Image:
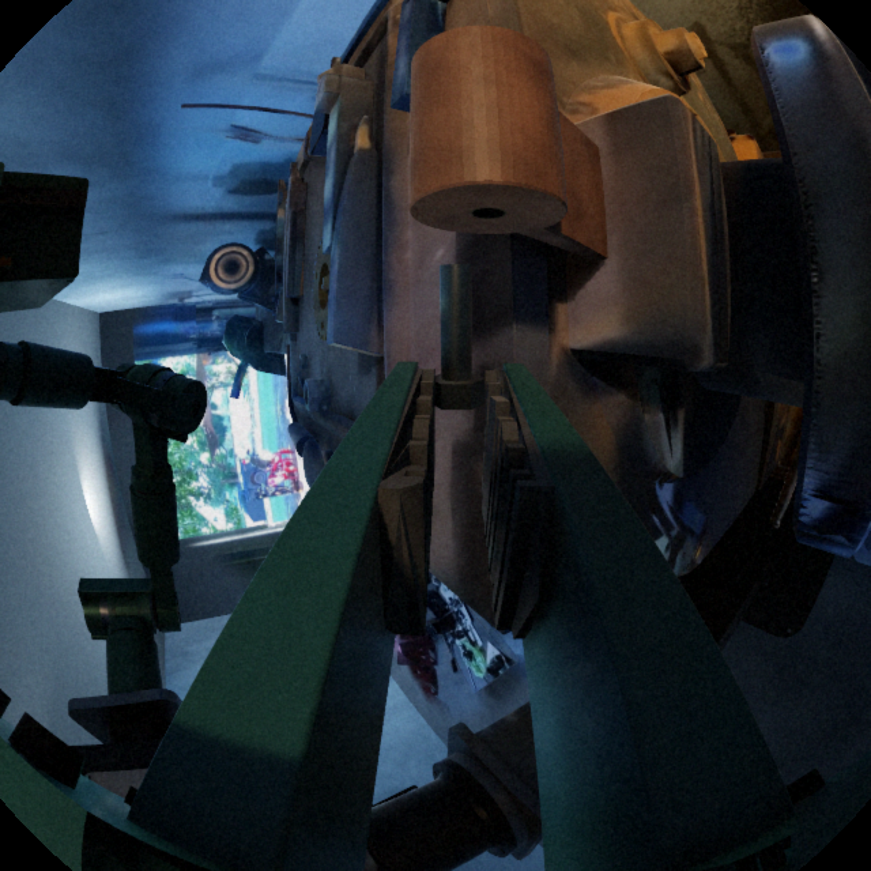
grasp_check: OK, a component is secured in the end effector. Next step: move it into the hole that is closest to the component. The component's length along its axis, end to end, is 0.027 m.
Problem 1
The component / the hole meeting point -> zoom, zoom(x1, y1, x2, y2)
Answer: zoom(250, 110, 610, 470)
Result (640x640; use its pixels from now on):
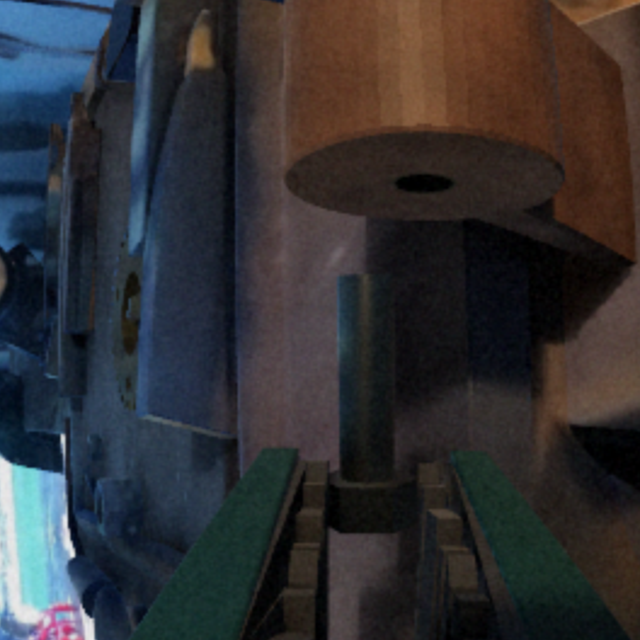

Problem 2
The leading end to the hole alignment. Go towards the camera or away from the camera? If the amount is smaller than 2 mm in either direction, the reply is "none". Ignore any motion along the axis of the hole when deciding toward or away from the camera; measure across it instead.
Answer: away

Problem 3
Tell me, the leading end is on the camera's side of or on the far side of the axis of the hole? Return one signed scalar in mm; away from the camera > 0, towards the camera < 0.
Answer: -5.1

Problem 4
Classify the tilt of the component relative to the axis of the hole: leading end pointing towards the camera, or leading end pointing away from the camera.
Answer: towards

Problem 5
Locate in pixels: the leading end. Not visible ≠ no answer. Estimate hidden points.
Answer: (365, 275)

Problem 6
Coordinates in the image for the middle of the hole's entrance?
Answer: (423, 183)

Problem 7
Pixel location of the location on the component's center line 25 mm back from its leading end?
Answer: (367, 503)

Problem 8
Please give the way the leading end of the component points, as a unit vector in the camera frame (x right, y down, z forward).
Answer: [-0.02, -0.93, -0.37]

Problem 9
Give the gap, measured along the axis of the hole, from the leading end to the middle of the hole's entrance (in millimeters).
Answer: 12.2 mm

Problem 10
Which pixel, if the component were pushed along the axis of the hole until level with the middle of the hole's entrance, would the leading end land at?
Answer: (364, 169)

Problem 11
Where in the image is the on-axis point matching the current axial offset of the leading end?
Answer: (425, 285)

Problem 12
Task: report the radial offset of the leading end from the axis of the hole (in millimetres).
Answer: 8.3 mm
